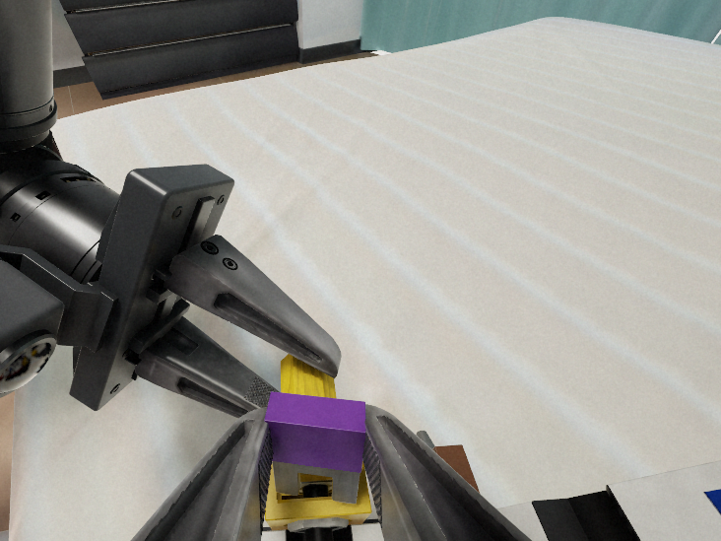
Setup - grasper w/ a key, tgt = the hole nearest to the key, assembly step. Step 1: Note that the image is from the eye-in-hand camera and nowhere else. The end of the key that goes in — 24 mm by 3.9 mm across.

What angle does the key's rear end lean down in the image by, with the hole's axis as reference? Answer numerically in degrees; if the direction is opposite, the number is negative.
-14

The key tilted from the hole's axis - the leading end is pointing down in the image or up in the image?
down

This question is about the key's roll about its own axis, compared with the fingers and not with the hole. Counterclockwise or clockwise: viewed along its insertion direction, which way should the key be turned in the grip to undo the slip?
It should be turned counterclockwise in the grip.

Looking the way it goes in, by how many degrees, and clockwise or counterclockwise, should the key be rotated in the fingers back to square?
It should be rotated 8° counterclockwise back to square.

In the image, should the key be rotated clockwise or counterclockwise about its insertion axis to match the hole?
counterclockwise

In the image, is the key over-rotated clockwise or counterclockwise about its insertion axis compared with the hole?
clockwise

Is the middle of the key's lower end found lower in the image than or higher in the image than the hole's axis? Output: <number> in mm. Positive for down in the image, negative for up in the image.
+2.2
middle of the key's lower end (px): [315, 495]
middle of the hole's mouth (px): [316, 486]
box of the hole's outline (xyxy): [277, 471, 357, 502]
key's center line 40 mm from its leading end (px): [315, 416]
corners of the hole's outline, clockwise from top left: [277, 477], [354, 471], [357, 496], [277, 502]
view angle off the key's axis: 22°
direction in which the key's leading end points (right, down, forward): [0.02, 0.87, 0.49]
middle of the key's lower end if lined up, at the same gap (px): [316, 486]
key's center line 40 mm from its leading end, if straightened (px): [318, 461]
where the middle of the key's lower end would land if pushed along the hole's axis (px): [315, 495]
